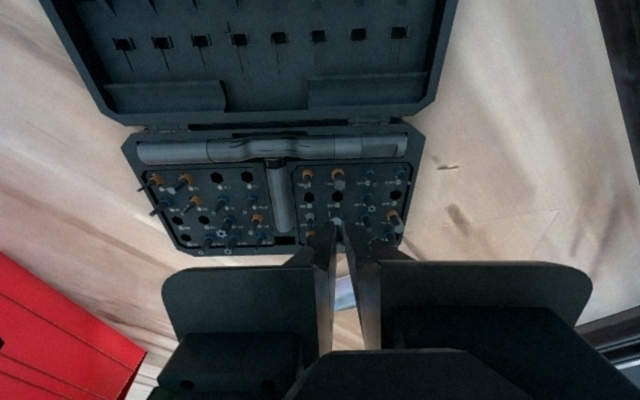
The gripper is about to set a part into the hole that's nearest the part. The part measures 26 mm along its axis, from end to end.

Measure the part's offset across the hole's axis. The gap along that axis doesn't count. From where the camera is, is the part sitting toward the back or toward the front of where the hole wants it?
back

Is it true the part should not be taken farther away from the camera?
Yes

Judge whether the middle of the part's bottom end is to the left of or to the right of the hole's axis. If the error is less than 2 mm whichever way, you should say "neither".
left

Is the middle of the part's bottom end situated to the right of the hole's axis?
no

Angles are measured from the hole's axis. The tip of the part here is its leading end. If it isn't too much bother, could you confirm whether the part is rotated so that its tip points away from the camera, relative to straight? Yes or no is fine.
No

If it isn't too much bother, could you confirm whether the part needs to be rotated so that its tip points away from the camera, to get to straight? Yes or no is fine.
Yes
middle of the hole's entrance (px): (337, 196)
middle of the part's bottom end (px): (334, 211)
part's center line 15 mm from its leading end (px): (336, 228)
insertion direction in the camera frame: [0.00, -0.51, 0.86]
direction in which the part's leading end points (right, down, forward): [-0.02, -0.57, 0.82]
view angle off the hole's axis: 30°
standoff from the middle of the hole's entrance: 8.7 mm
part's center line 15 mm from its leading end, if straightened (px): (336, 226)
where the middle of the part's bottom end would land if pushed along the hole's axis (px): (333, 203)
